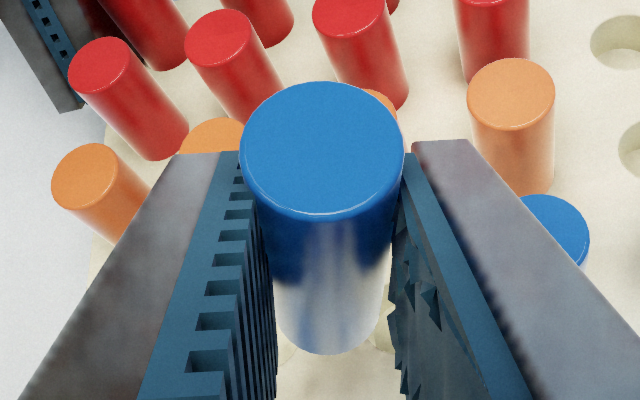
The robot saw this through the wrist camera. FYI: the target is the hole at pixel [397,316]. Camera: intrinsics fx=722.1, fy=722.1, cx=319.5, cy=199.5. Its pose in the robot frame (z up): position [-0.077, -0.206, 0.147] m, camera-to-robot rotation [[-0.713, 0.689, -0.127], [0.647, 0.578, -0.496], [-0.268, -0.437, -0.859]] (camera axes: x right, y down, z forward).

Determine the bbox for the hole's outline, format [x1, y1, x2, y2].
[361, 282, 434, 353]

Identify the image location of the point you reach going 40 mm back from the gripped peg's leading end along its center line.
(321, 146)

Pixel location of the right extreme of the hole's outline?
(434, 313)

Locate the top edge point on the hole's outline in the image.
(395, 281)

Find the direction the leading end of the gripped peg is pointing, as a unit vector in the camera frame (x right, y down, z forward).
[0.02, 0.47, 0.88]

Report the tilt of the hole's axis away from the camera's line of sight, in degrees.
20°

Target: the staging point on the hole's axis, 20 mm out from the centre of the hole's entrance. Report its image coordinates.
(376, 281)

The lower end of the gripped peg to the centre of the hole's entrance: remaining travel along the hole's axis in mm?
41.3 mm

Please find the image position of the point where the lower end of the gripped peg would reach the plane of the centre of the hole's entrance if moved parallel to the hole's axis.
(385, 374)

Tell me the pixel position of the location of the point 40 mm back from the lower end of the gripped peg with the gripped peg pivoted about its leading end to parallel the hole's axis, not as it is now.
(208, 161)

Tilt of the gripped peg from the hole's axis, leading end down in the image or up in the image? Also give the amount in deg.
down, 1°

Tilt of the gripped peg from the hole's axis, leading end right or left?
left

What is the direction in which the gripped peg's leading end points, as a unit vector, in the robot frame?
[0.19, -0.15, -0.97]

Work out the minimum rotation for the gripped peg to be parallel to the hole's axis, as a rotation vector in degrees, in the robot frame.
[9, 11, 0]

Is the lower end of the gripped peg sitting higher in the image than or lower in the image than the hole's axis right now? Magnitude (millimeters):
lower, 10.8 mm

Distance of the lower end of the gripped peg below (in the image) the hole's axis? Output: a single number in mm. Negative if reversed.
10.8

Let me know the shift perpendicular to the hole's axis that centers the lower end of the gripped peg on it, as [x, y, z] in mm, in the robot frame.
[-9.3, -6.1, 0.0]

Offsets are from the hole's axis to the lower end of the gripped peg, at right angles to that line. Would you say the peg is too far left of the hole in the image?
Yes

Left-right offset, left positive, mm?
2.8 mm

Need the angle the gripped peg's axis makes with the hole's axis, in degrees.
14°
